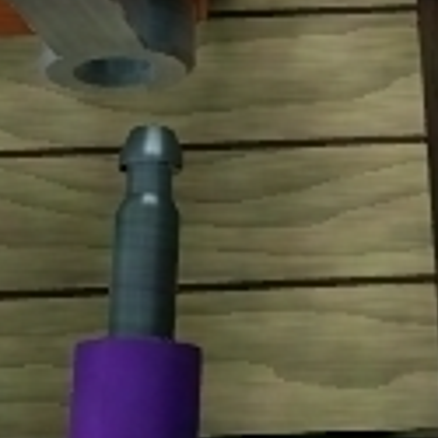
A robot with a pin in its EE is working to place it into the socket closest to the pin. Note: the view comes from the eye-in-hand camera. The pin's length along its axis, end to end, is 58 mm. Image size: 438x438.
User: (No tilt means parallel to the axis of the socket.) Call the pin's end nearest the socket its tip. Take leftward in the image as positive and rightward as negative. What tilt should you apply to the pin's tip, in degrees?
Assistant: 4°
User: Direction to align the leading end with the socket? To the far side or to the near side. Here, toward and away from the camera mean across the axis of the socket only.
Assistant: Far side
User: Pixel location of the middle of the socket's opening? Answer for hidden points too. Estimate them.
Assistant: (116,71)
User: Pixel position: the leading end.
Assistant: (153,130)
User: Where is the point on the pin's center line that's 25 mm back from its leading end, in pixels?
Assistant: (136,408)
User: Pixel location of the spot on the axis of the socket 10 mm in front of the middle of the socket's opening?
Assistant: (116,174)
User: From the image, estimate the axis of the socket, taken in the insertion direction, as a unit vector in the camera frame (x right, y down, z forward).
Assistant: [-0.04, -0.90, 0.43]
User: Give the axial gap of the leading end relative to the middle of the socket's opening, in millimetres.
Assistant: 6 mm
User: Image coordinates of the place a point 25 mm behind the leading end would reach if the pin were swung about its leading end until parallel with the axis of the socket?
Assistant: (153,406)
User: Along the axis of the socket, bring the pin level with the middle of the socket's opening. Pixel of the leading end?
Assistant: (152,65)
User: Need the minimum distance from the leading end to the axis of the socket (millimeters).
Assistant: 4 mm
